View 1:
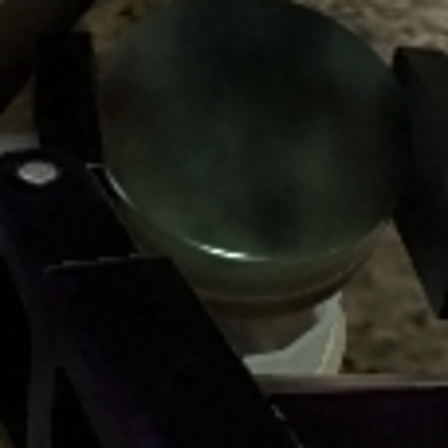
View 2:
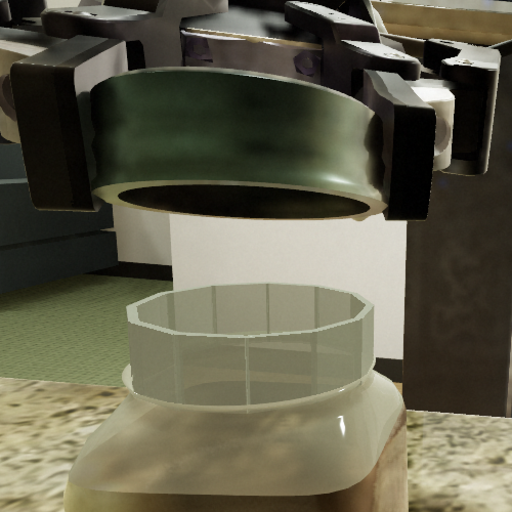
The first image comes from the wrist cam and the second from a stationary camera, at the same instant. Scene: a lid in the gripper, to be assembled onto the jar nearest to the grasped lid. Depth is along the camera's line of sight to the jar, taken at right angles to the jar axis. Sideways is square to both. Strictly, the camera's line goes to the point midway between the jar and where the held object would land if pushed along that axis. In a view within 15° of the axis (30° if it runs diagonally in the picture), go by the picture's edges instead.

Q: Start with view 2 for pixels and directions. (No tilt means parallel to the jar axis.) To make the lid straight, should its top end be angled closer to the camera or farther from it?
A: It should be angled closer to the camera.

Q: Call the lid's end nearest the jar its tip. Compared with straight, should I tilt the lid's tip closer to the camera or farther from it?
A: Farther from the camera.
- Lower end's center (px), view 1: (234, 180)
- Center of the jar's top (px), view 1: (216, 266)
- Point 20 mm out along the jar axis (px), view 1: (235, 169)
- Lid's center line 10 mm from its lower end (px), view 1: (246, 140)
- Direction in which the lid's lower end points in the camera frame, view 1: [-0.09, 0.65, 0.76]
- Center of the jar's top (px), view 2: (258, 305)
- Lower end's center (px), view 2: (255, 205)
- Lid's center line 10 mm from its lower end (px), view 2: (253, 147)
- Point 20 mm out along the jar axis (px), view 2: (255, 192)
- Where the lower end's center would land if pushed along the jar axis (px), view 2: (257, 305)
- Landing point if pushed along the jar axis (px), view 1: (217, 265)
